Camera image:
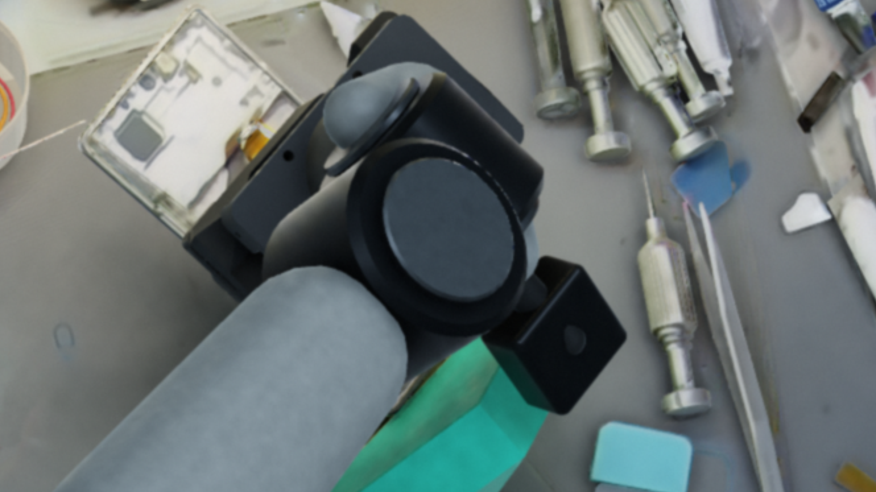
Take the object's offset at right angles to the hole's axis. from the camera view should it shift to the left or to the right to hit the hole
to the left

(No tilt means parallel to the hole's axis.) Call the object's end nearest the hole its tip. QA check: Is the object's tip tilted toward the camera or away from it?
The tip is tilted 7° toward the camera.

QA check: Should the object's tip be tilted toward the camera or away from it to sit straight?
The tip should be tilted 7° away from the camera.

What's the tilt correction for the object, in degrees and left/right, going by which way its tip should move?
7° left
